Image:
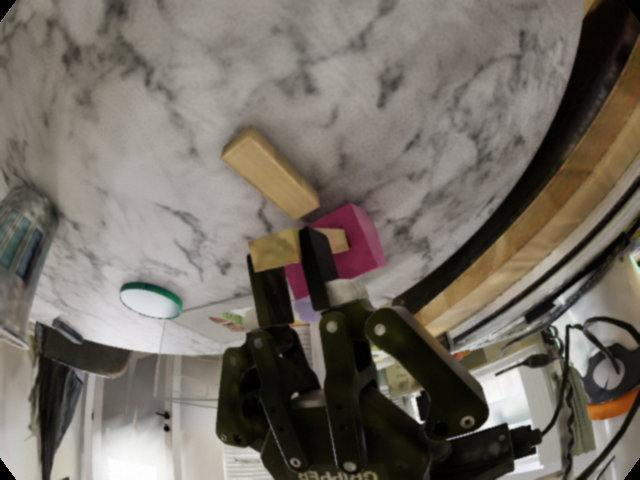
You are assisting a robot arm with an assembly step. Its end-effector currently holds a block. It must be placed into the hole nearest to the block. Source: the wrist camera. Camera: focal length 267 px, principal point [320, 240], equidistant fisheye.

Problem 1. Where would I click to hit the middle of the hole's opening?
[330, 243]
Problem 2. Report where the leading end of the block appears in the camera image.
[330, 243]
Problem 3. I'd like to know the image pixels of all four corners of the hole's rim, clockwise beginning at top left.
[311, 240], [342, 225], [351, 246], [319, 261]
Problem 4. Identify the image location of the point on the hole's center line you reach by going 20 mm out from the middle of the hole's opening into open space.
[319, 243]
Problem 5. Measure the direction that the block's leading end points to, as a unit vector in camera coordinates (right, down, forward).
[0.38, -0.03, 0.92]
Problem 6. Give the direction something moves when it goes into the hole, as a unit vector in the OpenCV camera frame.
[0.40, 0.02, 0.91]
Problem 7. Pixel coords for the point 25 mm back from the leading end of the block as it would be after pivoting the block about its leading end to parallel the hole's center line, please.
[315, 243]
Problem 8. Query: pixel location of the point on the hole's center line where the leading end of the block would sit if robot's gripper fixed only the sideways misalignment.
[328, 243]
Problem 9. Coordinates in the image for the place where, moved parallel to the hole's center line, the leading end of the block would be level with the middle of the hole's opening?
[332, 243]
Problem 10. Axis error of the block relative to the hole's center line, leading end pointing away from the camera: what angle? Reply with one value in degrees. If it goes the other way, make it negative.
1
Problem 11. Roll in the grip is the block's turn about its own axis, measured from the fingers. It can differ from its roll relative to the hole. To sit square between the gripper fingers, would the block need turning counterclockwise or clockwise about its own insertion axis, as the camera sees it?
Counterclockwise
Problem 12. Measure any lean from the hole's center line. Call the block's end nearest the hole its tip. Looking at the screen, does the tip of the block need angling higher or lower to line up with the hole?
Lower
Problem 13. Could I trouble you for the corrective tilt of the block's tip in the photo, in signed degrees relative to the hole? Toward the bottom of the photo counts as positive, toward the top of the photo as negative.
+3°
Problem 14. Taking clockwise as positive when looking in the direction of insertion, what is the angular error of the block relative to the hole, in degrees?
10°
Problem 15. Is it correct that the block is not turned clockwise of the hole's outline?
No
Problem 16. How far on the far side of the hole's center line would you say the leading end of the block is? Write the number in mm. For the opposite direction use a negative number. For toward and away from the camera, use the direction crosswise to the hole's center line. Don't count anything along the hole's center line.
-2
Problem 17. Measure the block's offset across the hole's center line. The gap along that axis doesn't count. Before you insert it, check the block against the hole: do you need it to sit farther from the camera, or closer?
Farther
